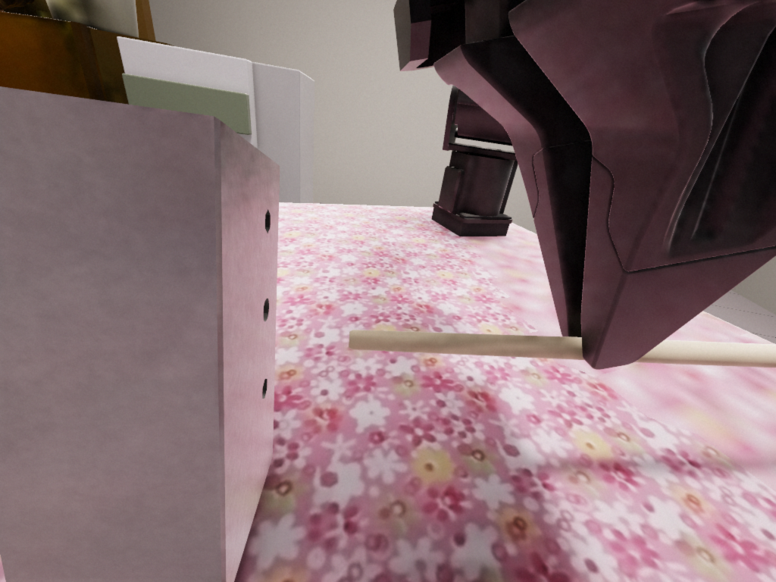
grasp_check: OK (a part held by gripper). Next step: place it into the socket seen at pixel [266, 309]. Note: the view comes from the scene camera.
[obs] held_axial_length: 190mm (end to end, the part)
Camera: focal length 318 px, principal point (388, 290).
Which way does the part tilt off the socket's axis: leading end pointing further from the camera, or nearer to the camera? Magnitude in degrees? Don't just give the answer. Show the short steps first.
If it were straight, the part would be seen about 92° from end-on
It's seen about 91° from end-on
Its rear end leans 92 - 91 = 1° nearer to the camera, so its leading end points further from the camera
Answer: Further, 1°
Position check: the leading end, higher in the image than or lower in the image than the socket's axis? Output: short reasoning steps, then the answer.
Leading end at (349, 339), socket at (266, 309)
Gap along the axis ≈ 19.8 mm
Pushed straight in, it lands at (259, 335)
Its miss has a component of 25.7 px toward the bottom of the picture
Scale that way ≈ 4.4 px/mm
Offset = 25.7 / 4.4 = 5.8 mm
Answer: Lower
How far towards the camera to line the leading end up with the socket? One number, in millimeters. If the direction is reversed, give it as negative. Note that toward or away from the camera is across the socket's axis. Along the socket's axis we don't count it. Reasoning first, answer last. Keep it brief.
Leading end at (349, 339), socket at (266, 309)
Gap along the axis ≈ 19.8 mm
Pushed straight in, it lands at (259, 335)
Its miss has a component of 4.7 px nearer to the camera
Scale that way ≈ 1.02 px/mm
Offset = 4.7 / 1.02 = 4.6 mm
Answer: -4.6
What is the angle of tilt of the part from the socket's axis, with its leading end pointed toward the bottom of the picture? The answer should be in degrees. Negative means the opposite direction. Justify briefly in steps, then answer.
Leading end at (349, 339)
50 mm back along its center line: (550, 347)
If it were straight, that would be at (548, 348)
The difference has a component of 1.7 px toward the top of the picture
At about 4.03 px/mm, that's 1.7 / 4.03 = 0.4 mm
Its rear end leans asin(0.4 / 50) = 0° that way
Answer: 0
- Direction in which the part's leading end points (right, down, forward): [-0.99, -0.06, -0.13]
